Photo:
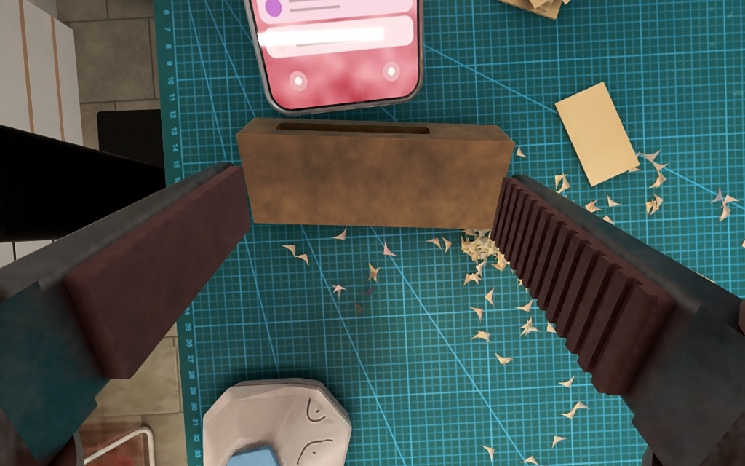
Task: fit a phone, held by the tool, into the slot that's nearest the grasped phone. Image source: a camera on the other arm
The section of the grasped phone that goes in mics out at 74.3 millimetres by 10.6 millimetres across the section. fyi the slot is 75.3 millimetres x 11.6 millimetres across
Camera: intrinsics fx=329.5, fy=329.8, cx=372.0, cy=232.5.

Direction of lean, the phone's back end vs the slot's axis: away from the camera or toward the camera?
Away
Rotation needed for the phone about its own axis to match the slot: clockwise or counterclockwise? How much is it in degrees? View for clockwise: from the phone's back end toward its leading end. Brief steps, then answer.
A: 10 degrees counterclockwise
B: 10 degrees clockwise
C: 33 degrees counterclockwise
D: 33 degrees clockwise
Across its leading end, its midline runs from (283, 116) to (410, 101)
Matched to the slot, that would run from (285, 114) to (411, 103)
So it's rolled about 10° counterclockwise
Answer: B
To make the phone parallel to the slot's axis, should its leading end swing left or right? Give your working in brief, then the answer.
Leading end at (347, 108)
30 mm back along its center line: (339, 37)
If it were straight, that would be at (346, 37)
The difference has a component of 7.2 px left
At about 2.29 px/mm, that's 7.2 / 2.29 = 3.1 mm
Its back end leans asin(3.1 / 30) = 6° that way, so its leading end points right
Answer: Left
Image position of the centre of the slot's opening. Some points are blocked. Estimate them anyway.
(353, 128)
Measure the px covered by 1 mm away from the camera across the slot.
0.6
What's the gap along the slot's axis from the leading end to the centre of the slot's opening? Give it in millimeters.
8.6 mm
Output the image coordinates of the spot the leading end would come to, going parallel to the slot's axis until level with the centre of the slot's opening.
(348, 126)
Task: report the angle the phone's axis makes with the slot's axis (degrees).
8
